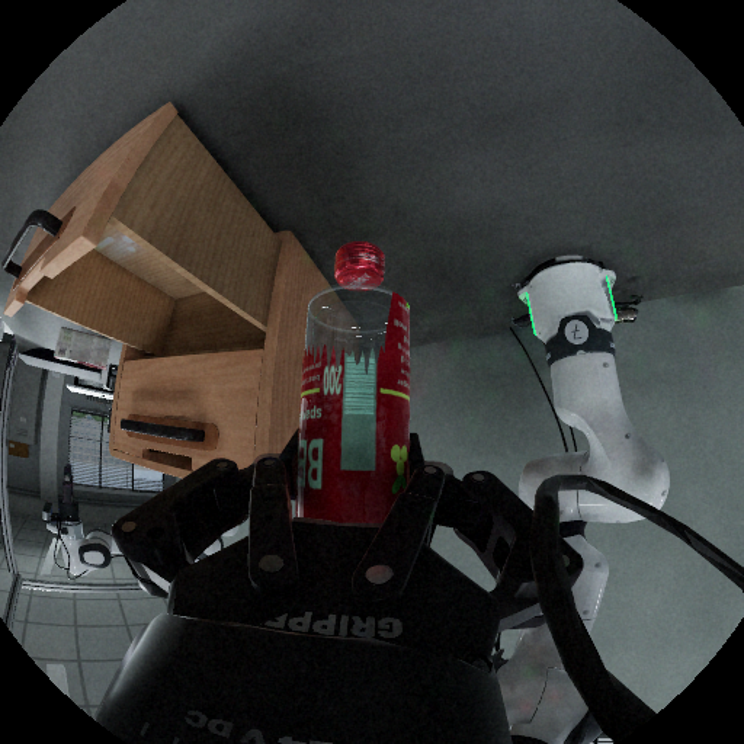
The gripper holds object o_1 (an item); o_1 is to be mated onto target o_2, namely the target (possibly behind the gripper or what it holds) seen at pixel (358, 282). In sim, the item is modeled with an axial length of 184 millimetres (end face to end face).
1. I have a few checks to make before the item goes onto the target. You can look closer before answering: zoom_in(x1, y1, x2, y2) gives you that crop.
zoom_in(210, 160, 510, 460)
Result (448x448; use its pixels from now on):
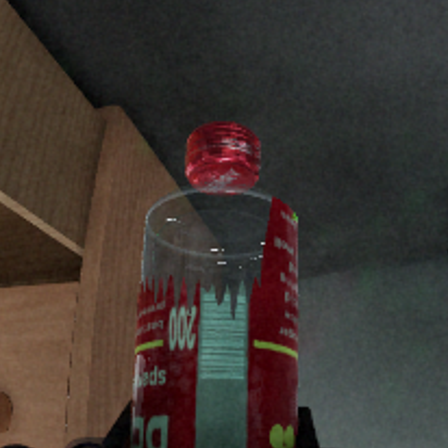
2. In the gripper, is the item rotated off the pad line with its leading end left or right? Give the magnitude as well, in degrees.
1 deg left
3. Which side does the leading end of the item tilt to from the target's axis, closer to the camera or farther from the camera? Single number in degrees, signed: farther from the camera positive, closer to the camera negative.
3
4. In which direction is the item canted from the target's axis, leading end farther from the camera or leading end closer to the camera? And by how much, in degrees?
3 deg farther
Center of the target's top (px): [221, 182]
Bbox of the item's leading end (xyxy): [152, 178, 291, 246]
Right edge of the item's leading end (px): [290, 220]
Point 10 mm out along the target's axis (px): [220, 205]
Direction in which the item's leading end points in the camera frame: [0.02, -0.96, 0.29]
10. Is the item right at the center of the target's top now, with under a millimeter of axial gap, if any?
No
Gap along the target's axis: 14.2 mm
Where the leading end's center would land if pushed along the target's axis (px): [223, 182]
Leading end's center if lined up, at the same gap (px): [220, 216]
